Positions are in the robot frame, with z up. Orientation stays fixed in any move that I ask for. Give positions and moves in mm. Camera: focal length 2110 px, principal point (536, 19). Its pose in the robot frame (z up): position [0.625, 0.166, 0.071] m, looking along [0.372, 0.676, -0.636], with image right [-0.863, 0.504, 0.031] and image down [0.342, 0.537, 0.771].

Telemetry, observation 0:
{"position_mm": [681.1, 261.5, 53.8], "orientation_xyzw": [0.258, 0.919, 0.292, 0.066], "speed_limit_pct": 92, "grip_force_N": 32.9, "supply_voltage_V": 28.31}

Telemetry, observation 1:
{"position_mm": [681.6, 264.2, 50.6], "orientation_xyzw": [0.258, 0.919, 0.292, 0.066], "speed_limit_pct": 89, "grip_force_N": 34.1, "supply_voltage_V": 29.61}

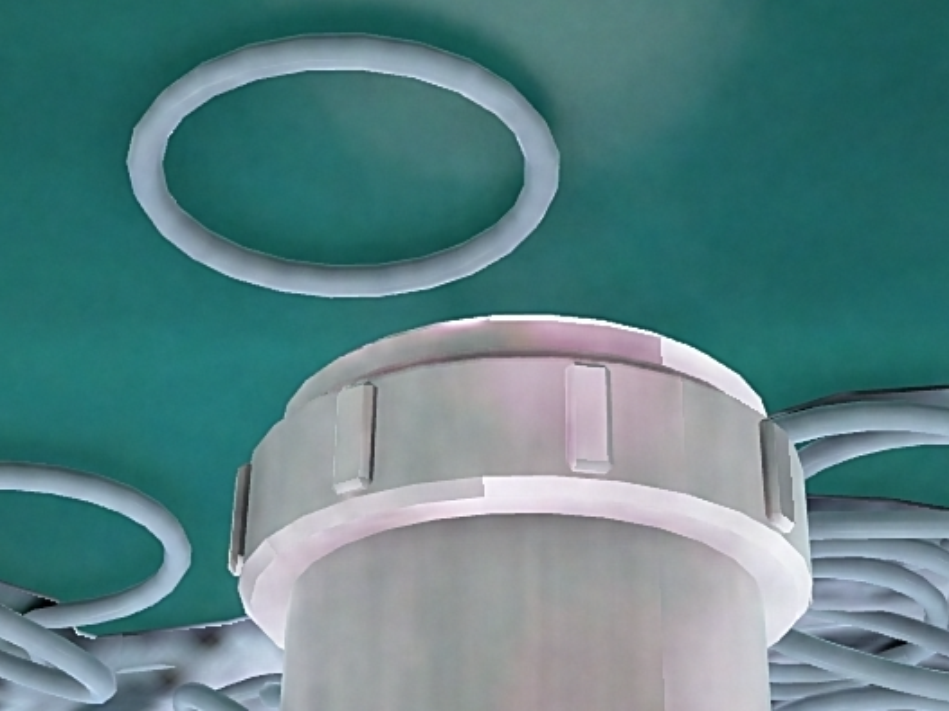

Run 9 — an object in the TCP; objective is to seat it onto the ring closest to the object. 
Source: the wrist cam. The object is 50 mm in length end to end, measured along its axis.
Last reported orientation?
[0.258, 0.919, 0.292, 0.066]
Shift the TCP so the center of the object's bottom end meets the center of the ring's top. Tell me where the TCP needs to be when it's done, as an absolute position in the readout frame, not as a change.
[687.0, 253.8, 38.6]
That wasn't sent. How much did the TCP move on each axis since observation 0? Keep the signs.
[0.5, 2.7, -3.2]
